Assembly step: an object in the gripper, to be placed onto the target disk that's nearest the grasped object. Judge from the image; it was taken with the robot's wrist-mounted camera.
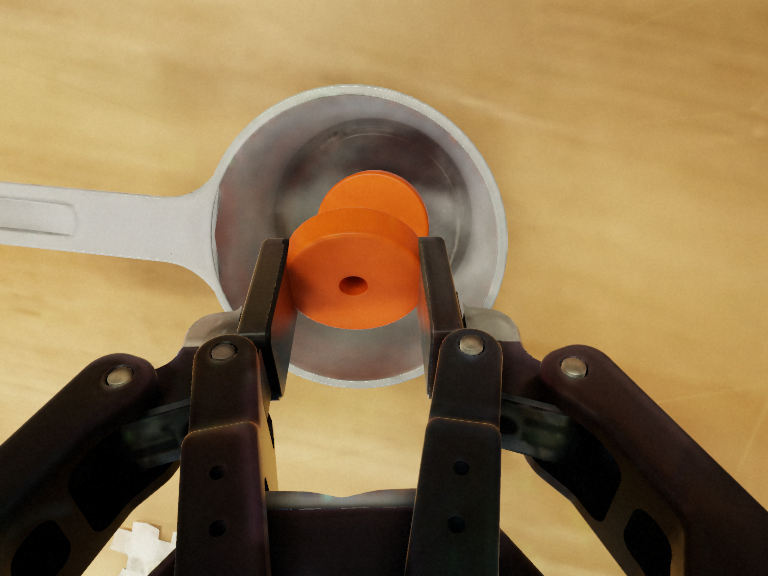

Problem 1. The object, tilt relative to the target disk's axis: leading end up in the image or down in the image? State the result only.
Up

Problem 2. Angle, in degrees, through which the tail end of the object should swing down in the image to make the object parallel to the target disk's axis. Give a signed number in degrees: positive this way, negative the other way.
-34

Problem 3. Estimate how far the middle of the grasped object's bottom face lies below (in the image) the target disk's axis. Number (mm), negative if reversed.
2.5

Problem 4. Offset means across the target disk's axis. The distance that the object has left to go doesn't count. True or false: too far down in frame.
True

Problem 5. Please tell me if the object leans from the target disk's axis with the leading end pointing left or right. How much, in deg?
Left, 5°

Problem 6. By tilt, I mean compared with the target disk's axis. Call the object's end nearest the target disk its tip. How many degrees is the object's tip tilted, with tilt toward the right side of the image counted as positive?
-5°
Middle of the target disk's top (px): (371, 229)
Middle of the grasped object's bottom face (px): (355, 258)
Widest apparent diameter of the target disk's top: 115 px
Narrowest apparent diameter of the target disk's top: 111 px
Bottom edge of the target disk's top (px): (372, 285)
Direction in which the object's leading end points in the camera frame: [-0.02, -0.75, 0.66]
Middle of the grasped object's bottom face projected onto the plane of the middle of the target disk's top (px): (370, 237)
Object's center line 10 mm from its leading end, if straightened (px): (349, 267)
